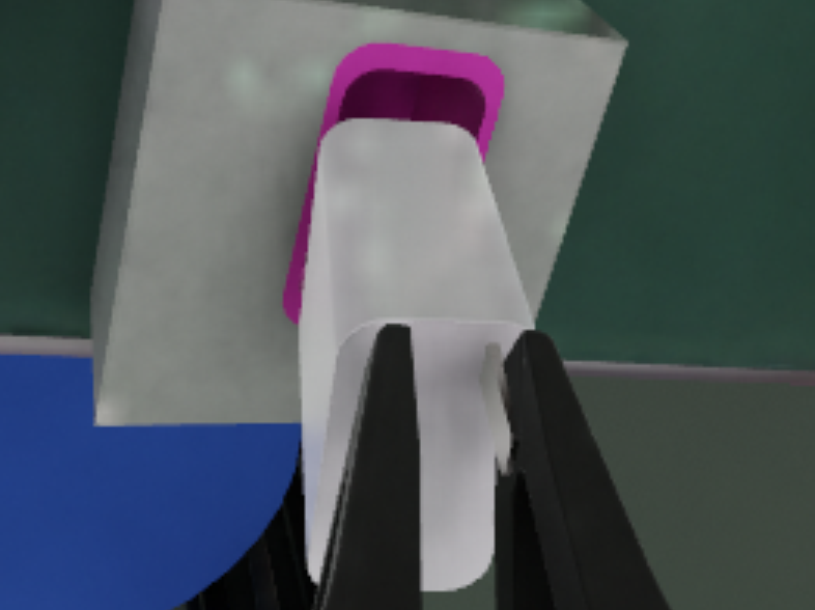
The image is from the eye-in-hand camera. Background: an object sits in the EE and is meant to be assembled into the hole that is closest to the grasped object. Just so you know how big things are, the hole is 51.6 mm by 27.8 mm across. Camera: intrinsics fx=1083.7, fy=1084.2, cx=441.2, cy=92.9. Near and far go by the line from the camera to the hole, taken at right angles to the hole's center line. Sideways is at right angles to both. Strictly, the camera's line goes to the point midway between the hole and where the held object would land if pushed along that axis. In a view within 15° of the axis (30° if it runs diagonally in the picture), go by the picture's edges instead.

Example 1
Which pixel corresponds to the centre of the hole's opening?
(391, 197)

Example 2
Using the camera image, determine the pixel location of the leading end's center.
(385, 244)

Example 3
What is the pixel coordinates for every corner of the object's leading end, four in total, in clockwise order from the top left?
(323, 114), (483, 124), (439, 357), (295, 353)

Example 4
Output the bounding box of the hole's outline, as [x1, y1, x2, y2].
[293, 64, 494, 311]

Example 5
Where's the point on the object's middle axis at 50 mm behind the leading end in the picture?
(418, 462)

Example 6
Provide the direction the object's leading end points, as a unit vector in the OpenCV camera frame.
[-0.14, -0.47, 0.87]

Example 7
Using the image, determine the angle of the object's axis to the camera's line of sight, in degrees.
37°

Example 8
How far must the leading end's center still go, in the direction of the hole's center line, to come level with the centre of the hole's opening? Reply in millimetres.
14.1 mm

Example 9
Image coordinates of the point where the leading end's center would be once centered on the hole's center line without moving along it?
(412, 237)

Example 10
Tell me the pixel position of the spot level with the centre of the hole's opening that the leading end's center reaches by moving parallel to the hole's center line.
(366, 203)

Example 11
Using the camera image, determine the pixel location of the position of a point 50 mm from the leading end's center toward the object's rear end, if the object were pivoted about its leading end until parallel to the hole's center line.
(477, 444)

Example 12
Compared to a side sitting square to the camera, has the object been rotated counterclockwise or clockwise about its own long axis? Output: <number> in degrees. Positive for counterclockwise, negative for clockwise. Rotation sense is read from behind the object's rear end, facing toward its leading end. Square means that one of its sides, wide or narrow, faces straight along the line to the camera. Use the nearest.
-14

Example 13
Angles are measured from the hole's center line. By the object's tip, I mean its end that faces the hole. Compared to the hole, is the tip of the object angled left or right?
Right.

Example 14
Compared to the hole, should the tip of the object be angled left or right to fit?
Left.

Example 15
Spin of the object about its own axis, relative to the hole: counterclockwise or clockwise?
counterclockwise

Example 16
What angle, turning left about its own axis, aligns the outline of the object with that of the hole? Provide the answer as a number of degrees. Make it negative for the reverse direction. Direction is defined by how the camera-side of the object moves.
-6
